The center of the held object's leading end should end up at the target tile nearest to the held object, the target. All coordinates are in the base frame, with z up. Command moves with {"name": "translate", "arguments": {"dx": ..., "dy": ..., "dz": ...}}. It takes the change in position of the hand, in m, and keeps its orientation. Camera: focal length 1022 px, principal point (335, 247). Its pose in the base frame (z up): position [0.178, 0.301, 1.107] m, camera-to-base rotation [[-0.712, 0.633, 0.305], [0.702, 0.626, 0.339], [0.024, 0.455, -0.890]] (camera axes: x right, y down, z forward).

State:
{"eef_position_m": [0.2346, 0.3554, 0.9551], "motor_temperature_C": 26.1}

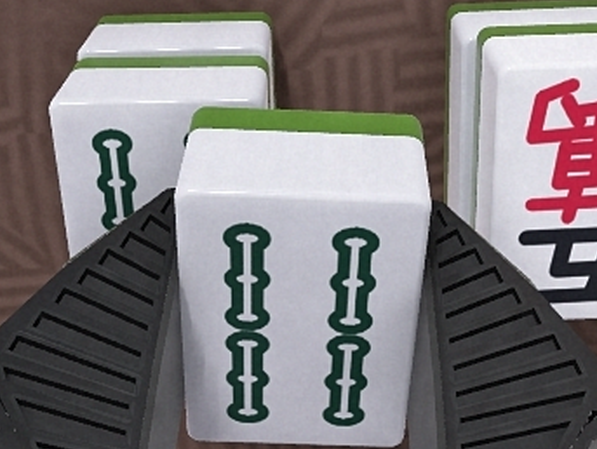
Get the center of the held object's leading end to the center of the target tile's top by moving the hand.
{"name": "translate", "arguments": {"dx": 0.0182, "dy": -0.0156, "dz": -0.0053}}
